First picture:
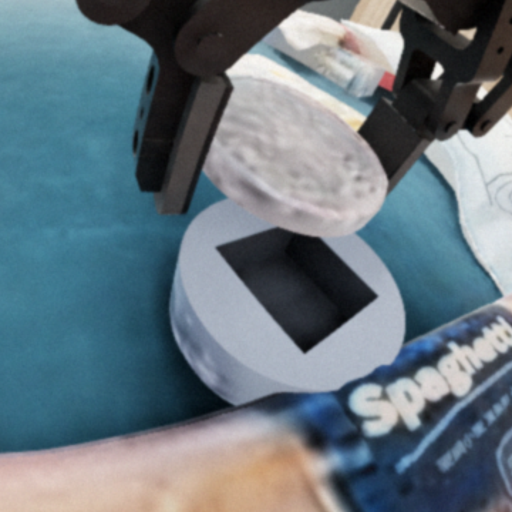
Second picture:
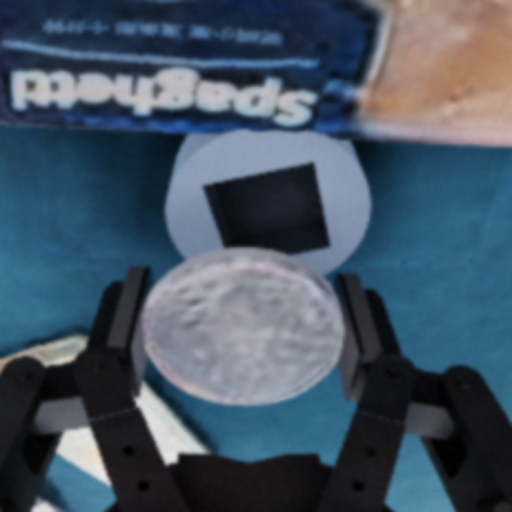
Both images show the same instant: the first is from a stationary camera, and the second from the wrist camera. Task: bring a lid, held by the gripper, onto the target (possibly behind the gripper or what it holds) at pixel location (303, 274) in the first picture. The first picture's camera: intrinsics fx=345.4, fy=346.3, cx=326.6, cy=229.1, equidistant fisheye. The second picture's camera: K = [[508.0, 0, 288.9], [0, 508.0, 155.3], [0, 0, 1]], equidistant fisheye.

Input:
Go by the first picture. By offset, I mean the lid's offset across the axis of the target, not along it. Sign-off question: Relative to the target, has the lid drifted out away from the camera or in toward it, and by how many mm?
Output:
Out away from the camera, 28.8 mm

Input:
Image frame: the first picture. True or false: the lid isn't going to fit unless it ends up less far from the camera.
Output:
True

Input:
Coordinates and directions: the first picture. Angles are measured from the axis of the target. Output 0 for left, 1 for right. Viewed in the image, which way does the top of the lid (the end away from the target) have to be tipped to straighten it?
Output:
0

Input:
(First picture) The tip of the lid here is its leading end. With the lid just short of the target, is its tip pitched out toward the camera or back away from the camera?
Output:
Back away from the camera

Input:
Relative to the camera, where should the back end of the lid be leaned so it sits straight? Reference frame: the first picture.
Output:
Away from the camera

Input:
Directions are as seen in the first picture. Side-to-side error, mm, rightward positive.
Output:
-18.3 mm

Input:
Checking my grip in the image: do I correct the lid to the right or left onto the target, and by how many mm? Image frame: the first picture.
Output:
Right, 18.3 mm
